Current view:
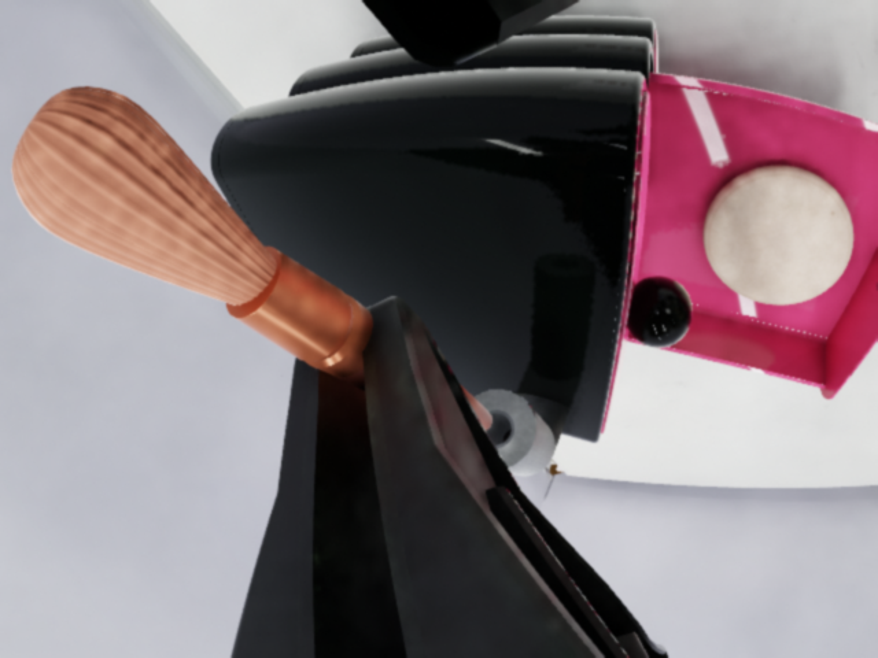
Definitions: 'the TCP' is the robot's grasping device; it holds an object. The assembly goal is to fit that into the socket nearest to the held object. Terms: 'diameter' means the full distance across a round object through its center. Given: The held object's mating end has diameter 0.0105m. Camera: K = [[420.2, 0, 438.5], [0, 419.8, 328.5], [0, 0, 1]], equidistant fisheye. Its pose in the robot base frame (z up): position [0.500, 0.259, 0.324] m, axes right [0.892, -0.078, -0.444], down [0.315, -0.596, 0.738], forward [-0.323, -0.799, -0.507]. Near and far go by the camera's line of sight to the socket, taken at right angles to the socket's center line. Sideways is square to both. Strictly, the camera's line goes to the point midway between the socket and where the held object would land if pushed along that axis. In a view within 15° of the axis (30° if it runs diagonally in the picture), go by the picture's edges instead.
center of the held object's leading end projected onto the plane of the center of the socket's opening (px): [499, 430]
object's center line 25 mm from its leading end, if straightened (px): [456, 405]
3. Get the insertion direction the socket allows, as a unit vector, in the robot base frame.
[0.17, -0.93, -0.33]
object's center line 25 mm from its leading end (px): [454, 404]
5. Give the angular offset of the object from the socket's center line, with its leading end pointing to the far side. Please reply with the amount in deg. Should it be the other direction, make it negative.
-1
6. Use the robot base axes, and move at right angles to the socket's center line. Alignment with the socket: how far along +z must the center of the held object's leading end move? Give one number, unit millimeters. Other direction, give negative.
-0.1
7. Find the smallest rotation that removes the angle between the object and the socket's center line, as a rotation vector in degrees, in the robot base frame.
[0, 0, -1]
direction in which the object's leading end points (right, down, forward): [0.38, 0.37, 0.85]
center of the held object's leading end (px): [483, 421]
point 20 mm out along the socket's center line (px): [479, 419]
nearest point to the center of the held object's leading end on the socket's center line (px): [479, 419]
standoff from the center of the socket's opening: 20.2 mm
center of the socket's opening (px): [495, 429]
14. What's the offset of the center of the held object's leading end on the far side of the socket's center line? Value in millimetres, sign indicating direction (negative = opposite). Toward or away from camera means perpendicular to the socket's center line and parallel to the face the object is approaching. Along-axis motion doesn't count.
-1.6
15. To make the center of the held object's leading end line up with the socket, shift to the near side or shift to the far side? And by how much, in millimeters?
1.6 mm to the far side
